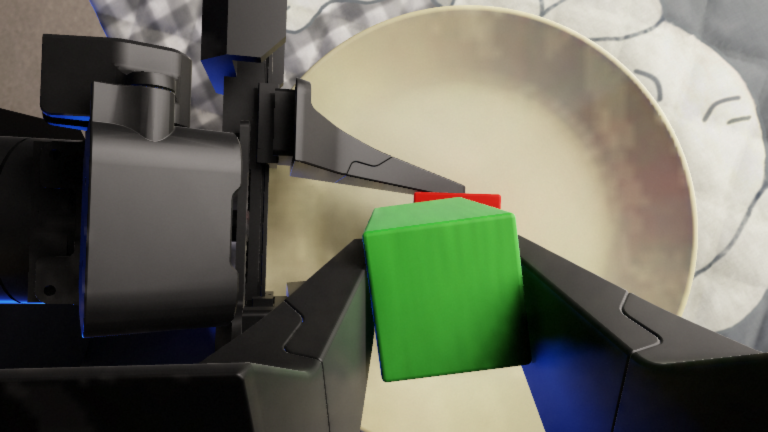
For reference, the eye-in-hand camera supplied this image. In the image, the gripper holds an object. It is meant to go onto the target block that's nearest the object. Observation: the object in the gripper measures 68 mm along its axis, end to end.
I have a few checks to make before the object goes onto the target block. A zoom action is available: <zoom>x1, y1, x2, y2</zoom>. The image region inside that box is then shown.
<zoom>310, 120, 550, 360</zoom>
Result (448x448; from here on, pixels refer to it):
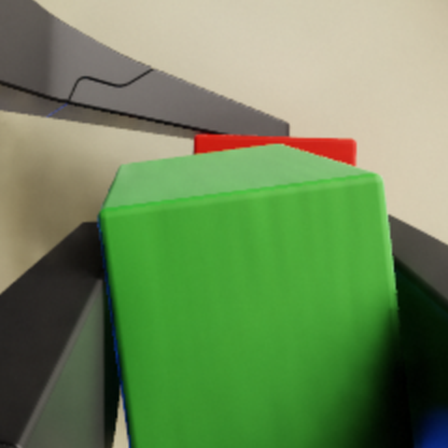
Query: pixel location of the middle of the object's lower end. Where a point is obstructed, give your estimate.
(210, 236)
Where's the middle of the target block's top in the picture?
(271, 217)
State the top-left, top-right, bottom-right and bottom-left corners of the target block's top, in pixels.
(192, 133), (357, 137), (352, 303), (187, 296)
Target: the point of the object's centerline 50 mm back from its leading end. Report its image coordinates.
(239, 297)
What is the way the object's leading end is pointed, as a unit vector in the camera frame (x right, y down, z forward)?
[0.01, -0.08, 1.00]
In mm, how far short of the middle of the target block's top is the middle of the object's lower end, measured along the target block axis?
Can't tell exactly when looking along the axis: roughly 15 to 34 mm. A side view would help.
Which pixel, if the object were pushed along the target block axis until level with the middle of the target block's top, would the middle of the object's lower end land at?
(216, 228)
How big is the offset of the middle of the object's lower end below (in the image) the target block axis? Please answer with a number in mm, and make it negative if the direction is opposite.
2.1
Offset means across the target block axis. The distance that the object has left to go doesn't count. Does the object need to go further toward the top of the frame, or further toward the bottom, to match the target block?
Further toward the top
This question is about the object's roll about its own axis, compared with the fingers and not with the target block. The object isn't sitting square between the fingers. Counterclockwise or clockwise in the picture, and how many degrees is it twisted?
Counterclockwise, 6°
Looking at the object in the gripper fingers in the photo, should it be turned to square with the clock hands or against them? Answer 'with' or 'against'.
with
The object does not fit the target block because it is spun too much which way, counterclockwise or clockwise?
counterclockwise
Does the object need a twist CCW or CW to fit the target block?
It needs a 9° twist CW.
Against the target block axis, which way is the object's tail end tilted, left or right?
right
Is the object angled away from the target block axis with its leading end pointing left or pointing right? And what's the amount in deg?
left, 6°
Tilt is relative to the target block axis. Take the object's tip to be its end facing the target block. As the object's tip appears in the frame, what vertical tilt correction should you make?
Tip tilted down
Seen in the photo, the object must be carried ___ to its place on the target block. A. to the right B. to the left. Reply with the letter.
A
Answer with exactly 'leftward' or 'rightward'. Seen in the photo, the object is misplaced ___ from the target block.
leftward
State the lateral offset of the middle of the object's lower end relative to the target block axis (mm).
11.1 mm
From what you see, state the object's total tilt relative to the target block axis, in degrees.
8°
